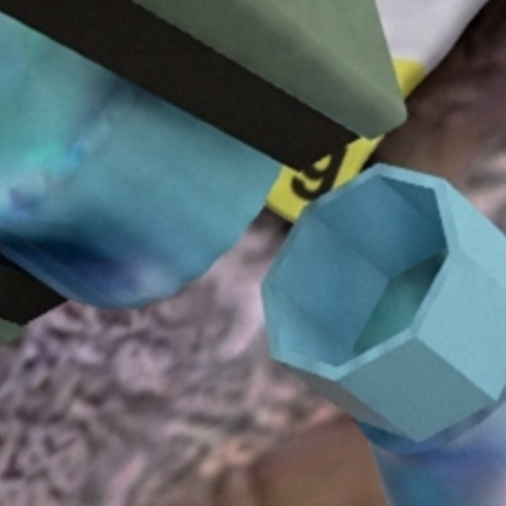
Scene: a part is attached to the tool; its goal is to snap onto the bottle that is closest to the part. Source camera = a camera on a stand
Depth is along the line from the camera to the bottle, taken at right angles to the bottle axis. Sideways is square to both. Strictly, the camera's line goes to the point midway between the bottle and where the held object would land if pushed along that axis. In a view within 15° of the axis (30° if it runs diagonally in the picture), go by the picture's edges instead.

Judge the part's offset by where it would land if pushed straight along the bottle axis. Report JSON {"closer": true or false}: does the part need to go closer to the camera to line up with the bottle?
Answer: {"closer": true}
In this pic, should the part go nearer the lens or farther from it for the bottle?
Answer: Nearer
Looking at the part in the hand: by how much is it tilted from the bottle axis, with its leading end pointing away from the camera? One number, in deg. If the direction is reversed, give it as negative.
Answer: -1
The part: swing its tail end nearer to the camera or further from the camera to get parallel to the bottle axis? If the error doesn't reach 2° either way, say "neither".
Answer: neither
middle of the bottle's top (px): x=356, y=268
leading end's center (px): x=168, y=170
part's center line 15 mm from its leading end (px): x=63, y=90
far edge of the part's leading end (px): x=98, y=112
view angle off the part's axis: 54°
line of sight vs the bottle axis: 47°
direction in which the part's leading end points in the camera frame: [0.52, 0.46, 0.72]
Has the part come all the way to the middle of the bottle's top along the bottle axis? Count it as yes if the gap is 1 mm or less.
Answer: no
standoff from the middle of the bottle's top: 25.3 mm
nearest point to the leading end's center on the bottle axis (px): x=210, y=148
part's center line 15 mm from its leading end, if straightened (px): x=66, y=89
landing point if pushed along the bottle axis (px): x=317, y=287
